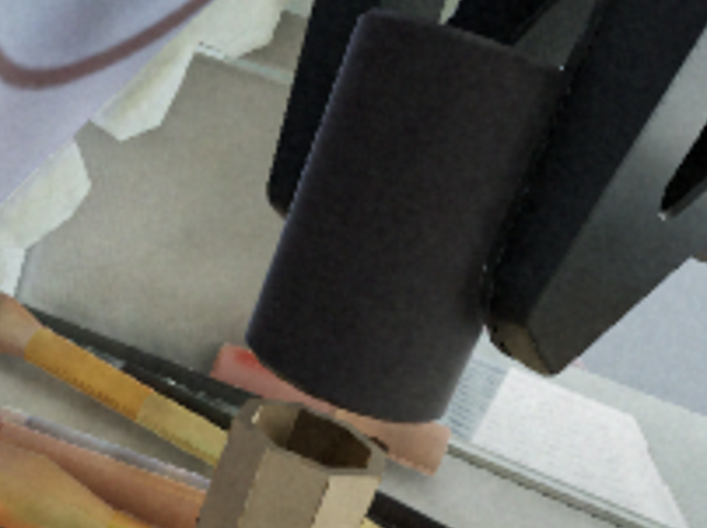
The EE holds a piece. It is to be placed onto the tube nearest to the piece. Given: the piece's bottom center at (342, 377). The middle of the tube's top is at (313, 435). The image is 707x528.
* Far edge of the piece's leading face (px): (352, 352)
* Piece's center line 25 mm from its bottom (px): (454, 96)
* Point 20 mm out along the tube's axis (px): (399, 219)
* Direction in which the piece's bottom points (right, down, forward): [-0.33, 0.91, 0.27]
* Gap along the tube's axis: 5 mm
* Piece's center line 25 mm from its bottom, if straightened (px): (454, 96)
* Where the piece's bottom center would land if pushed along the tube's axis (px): (321, 431)
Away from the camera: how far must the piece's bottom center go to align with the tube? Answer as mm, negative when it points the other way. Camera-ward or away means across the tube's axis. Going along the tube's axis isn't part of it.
-2
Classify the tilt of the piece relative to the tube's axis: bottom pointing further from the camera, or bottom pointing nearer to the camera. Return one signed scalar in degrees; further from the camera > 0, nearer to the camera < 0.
-0.7
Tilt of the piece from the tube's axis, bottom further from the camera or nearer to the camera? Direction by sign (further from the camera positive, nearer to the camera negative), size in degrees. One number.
-0.7
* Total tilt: 0.7°
